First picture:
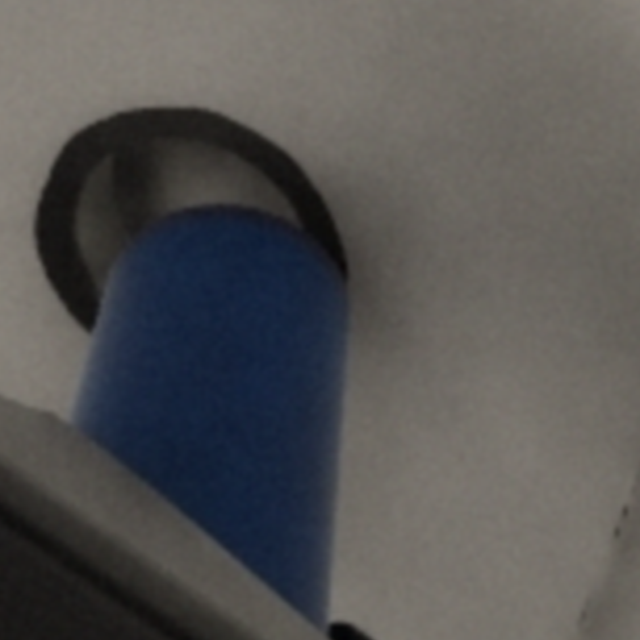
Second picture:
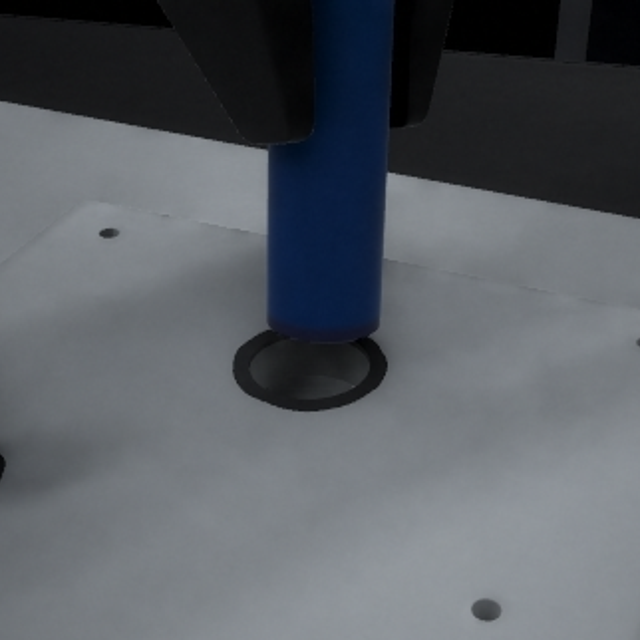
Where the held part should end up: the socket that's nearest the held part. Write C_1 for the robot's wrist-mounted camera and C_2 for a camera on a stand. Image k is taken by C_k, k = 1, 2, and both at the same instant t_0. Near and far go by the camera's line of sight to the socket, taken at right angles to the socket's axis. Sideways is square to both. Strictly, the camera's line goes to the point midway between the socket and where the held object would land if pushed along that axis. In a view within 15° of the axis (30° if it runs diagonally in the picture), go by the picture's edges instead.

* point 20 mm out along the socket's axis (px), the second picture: (307, 240)
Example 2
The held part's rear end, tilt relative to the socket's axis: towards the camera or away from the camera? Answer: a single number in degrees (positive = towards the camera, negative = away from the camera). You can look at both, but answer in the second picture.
-12
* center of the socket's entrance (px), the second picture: (309, 363)
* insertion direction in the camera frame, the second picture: [-0.06, 0.83, 0.56]
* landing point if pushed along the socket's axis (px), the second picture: (323, 348)
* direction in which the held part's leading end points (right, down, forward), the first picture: [0.10, -0.51, 0.85]
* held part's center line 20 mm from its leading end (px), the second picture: (327, 188)
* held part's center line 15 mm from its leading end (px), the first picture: (204, 440)
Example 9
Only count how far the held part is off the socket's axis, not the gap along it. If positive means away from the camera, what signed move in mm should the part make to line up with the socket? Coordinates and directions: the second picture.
-4 mm
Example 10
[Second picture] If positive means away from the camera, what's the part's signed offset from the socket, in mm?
+4 mm
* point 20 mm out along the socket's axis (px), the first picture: (83, 413)
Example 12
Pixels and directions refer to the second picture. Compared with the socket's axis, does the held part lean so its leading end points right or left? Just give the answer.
left
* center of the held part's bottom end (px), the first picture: (228, 307)
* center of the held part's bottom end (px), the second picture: (323, 324)
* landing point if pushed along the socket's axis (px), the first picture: (246, 275)
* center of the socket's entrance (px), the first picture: (189, 251)
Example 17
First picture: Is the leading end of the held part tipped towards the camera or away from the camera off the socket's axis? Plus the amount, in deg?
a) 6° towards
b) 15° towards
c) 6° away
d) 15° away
c
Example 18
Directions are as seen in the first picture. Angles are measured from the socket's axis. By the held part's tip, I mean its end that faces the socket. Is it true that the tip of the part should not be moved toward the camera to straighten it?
No
